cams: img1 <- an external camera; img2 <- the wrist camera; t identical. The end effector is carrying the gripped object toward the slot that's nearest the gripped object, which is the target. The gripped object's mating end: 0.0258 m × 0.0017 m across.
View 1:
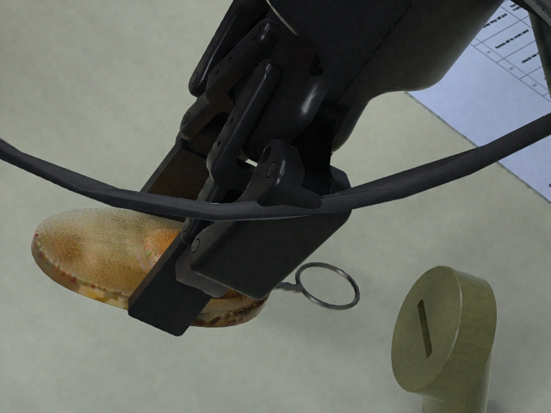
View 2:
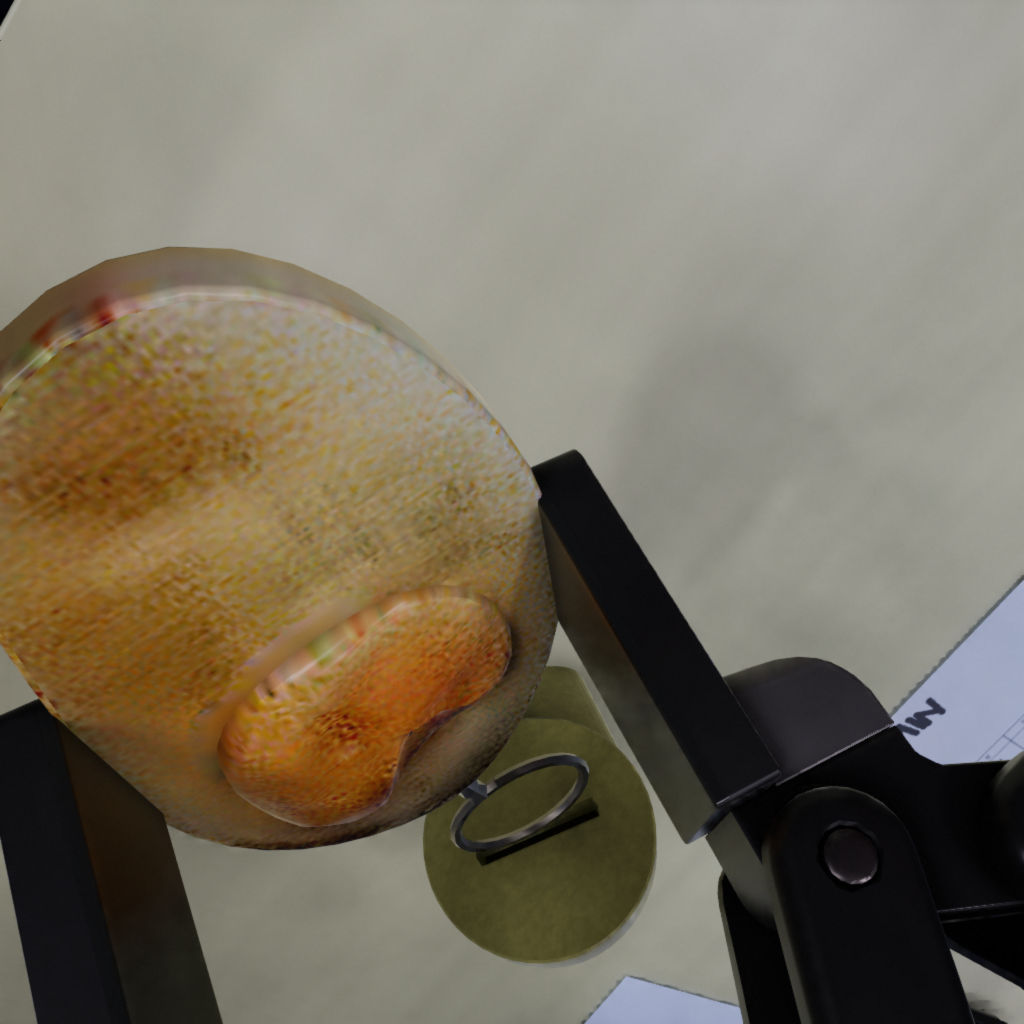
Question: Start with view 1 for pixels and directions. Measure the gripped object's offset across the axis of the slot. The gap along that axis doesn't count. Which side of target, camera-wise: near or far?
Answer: Near.
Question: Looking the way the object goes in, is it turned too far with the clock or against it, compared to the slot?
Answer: Against it
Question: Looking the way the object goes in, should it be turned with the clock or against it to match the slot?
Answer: With it
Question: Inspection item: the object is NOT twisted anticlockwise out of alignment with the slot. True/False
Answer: False
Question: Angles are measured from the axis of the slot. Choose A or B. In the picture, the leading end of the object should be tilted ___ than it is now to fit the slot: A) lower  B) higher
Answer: A
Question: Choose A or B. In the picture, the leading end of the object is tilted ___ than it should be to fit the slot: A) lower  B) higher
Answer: B
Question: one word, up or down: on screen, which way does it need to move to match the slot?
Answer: down
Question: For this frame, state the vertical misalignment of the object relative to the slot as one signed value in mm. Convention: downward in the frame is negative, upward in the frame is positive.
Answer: +6 mm
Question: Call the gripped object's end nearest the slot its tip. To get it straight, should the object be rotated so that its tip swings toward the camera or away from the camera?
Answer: Away from the camera
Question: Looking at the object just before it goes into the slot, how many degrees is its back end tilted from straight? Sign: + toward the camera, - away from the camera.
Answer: -5°
